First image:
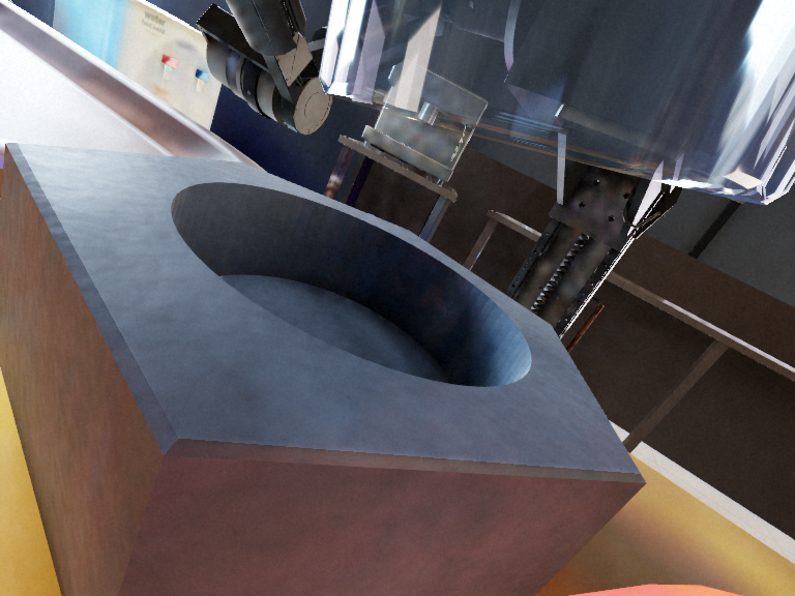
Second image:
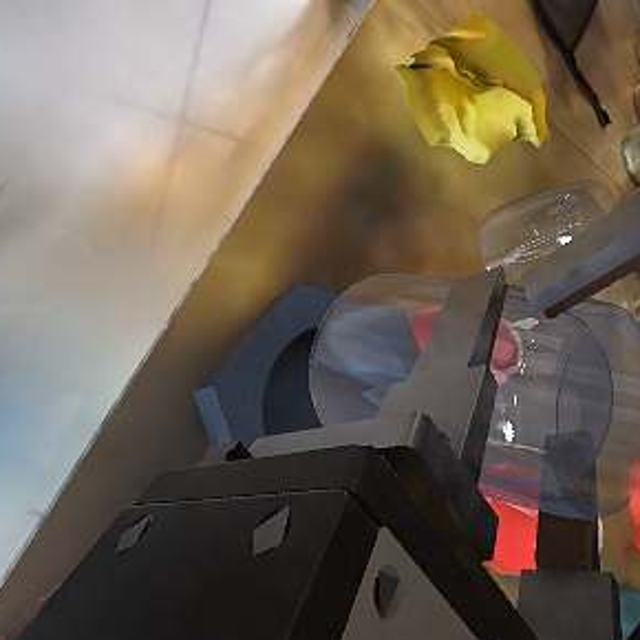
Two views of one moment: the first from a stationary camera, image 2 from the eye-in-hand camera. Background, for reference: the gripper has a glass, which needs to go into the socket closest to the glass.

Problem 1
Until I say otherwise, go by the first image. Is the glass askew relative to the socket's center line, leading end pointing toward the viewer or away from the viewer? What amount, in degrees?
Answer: Away, 5°
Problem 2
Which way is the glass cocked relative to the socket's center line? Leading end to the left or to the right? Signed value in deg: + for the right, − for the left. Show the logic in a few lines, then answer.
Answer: Leading end at [521, 145]
20 mm back along its center line: [563, 22]
If it were straight, that would be at [584, 34]
The difference has a component of 24.0 px to the left
At about 5.78 px/mm, that's 24.0 / 5.78 = 4.2 mm
Its tail end leans asin(4.2 / 20) = 12° that way, so its leading end points to the right
=> 12
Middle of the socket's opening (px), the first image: [372, 263]
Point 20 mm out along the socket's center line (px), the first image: [411, 181]
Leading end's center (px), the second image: [387, 363]
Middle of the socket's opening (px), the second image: [344, 404]
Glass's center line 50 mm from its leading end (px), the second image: [469, 379]
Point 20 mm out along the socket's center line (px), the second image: [364, 402]
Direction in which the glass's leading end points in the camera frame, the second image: [-0.60, 0.04, 0.80]
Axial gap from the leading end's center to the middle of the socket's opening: 35.5 mm
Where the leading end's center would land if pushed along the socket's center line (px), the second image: [349, 370]
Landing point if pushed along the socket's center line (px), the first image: [434, 298]
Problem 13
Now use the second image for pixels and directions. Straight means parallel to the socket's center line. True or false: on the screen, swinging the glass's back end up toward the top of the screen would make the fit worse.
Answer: False
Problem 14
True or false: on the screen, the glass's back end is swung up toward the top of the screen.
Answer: False
